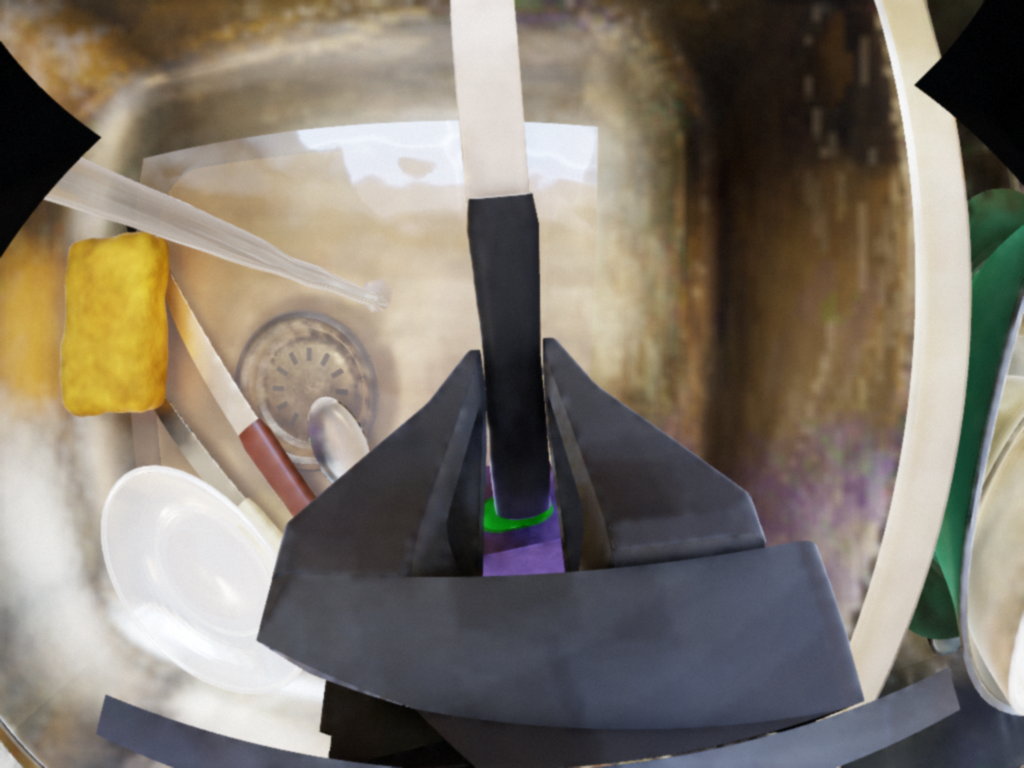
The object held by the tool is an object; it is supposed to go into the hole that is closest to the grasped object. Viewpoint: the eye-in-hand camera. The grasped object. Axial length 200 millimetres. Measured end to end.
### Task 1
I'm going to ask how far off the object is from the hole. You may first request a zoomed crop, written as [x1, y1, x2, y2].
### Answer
[330, 240, 630, 540]
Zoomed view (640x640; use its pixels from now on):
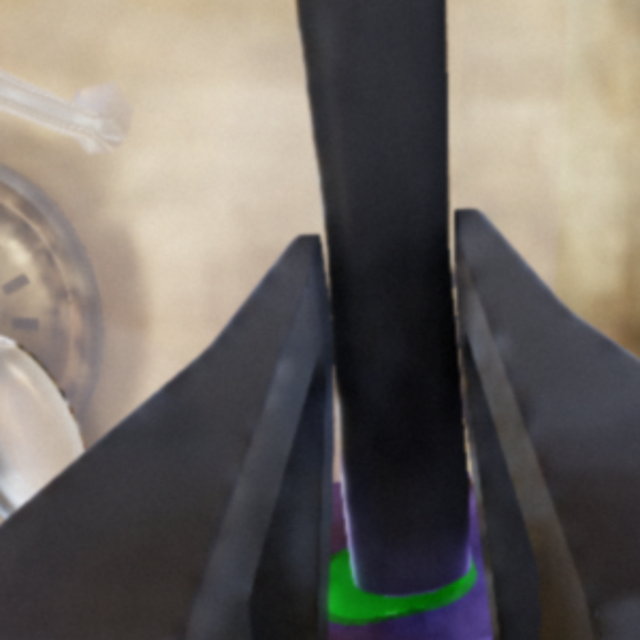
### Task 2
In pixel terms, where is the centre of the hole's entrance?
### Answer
(392, 576)
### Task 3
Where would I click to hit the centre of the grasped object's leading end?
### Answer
(411, 581)
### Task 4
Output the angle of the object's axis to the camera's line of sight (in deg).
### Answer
44°
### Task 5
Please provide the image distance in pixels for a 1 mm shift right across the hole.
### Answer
6.6
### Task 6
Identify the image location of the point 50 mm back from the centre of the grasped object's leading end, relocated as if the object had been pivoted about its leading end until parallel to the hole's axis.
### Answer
(354, 282)
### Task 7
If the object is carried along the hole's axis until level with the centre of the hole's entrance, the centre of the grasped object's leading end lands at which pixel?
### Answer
(413, 589)
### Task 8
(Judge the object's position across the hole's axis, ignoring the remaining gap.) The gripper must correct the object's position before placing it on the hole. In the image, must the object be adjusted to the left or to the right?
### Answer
To the left
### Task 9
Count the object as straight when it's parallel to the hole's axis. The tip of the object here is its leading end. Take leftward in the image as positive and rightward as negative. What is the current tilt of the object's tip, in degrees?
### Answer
5°
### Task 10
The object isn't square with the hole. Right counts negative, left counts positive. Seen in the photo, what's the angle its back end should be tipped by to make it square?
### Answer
5°
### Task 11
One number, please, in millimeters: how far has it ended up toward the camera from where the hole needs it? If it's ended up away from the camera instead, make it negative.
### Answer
+3.7 mm
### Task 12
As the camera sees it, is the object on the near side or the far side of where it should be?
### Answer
the near side
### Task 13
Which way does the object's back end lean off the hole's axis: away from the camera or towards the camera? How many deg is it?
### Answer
towards, 2°
